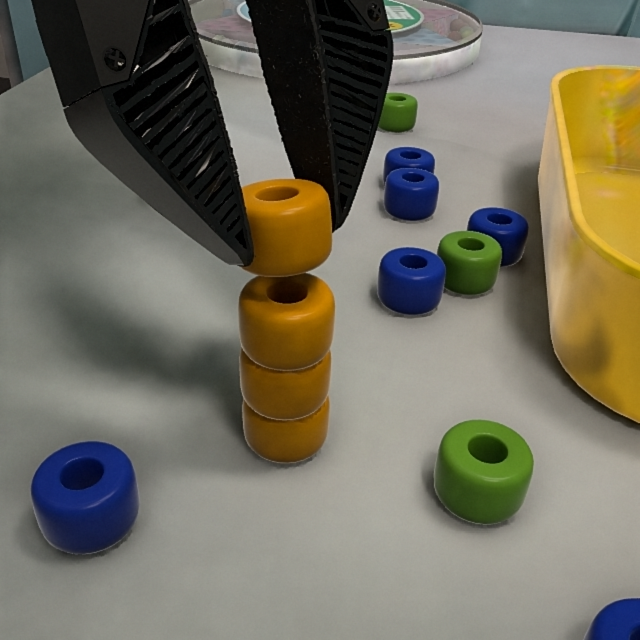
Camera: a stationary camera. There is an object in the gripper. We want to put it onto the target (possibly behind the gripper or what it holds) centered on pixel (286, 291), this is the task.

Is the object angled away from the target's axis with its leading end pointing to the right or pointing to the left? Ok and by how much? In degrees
6 degrees right
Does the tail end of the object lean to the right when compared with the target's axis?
no
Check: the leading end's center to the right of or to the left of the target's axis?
left
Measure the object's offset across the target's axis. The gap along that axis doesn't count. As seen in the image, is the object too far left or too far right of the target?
Too far left
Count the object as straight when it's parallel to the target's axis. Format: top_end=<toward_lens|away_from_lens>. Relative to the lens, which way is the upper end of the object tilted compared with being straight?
top_end=away_from_lens
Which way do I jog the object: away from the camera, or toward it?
toward
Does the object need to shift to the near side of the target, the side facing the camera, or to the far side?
near
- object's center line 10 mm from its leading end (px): (280, 224)
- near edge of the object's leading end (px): (282, 279)
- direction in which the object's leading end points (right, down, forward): [0.07, 0.87, 0.50]
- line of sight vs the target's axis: 57 degrees
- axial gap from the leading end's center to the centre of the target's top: 9.8 mm
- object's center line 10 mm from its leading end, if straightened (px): (283, 226)
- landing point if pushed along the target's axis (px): (283, 287)
